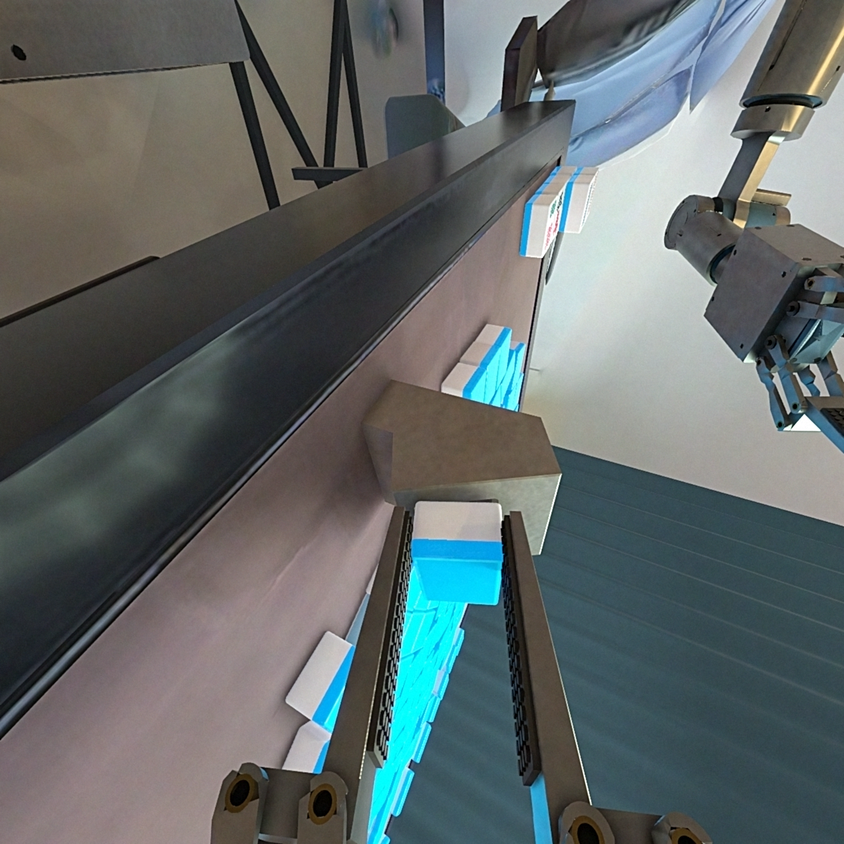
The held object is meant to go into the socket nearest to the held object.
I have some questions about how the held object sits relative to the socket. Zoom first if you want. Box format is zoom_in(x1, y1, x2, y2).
zoom_in(340, 470, 520, 650)
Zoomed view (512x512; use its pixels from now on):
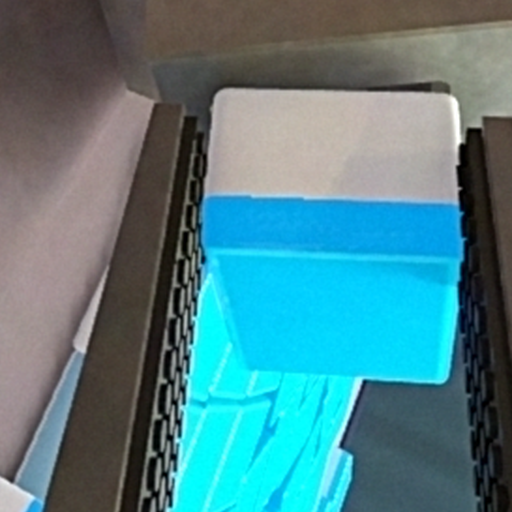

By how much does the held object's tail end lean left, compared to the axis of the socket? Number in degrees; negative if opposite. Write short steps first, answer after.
Leading end at (338, 170)
20 mm back along its center line: (336, 290)
If it were straight, that would be at (352, 290)
The difference has a component of 15.3 px left
At about 6.48 px/mm, that's 15.3 / 6.48 = 2.4 mm
Its tail end leans asin(2.4 / 20) = 7° that way, so its leading end points right
So: 7

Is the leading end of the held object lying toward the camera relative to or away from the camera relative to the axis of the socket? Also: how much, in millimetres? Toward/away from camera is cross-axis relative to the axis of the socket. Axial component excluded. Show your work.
Leading end at (338, 170), socket at (336, 171)
Gap along the axis ≈ 2.8 mm
Pushed straight in, it lands at (337, 155)
Its miss has a component of 15.9 px toward the camera
Scale that way ≈ 2.81 px/mm
Offset = 15.9 / 2.81 = 5.7 mm
So: Toward, 5.7 mm

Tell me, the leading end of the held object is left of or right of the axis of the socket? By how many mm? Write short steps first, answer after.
Leading end at (338, 170), socket at (336, 171)
Gap along the axis ≈ 2.8 mm
Pushed straight in, it lands at (337, 155)
Its miss has a component of 1.9 px right
Scale that way ≈ 5.82 px/mm
Offset = 1.9 / 5.82 = 0.3 mm
So: Right, 0.3 mm

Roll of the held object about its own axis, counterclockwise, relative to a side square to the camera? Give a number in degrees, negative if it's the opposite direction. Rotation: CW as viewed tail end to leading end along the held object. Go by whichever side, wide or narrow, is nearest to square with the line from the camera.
2
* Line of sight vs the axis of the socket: 63°
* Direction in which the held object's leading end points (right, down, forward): [0.09, -0.72, 0.69]
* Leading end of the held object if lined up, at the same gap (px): (338, 186)
